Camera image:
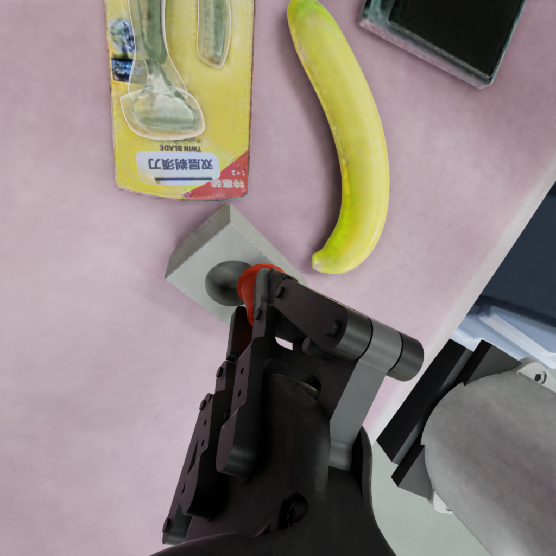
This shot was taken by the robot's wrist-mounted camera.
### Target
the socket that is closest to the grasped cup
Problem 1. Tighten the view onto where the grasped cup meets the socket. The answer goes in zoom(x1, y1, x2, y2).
zoom(160, 200, 350, 390)
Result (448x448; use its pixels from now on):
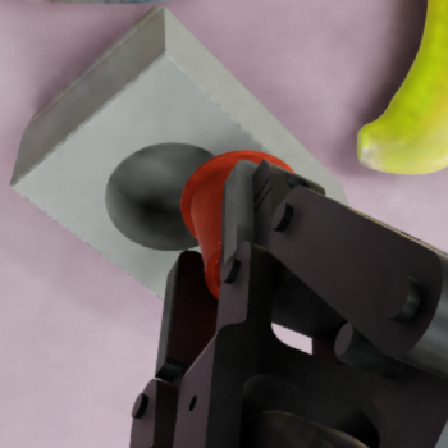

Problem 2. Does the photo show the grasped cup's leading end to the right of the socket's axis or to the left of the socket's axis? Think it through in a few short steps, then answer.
Leading end at [242, 201], socket at [172, 199]
Gap along the axis ≈ 7.7 mm
Pushed straight in, it lands at [239, 184]
Its miss has a component of 68.5 px to the right
Scale that way ≈ 3.84 px/mm
Offset = 68.5 / 3.84 = 17.8 mm
=> right

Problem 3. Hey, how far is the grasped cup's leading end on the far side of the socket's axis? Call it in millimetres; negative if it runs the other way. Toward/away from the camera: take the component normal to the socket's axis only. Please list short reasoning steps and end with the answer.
Leading end at [242, 201], socket at [172, 199]
Gap along the axis ≈ 7.7 mm
Pushed straight in, it lands at [239, 184]
Its miss has a component of 8.5 px nearer to the camera
Scale that way ≈ 3.15 px/mm
Offset = 8.5 / 3.15 = 2.7 mm
=> -2.7

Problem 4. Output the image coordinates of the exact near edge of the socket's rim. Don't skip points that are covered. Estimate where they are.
[165, 142]

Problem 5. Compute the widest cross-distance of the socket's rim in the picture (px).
133 px

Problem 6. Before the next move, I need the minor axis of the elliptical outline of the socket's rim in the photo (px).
108 px

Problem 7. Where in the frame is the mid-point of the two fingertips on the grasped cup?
[242, 247]

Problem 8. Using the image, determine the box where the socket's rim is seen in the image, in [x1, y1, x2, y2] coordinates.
[105, 142, 238, 251]

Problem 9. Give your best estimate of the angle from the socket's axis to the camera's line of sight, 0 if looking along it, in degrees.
35 deg

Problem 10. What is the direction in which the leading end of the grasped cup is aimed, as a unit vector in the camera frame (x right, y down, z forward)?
[-0.12, -0.55, 0.82]

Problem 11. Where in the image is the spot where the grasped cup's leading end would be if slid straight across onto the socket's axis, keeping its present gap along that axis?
[172, 216]
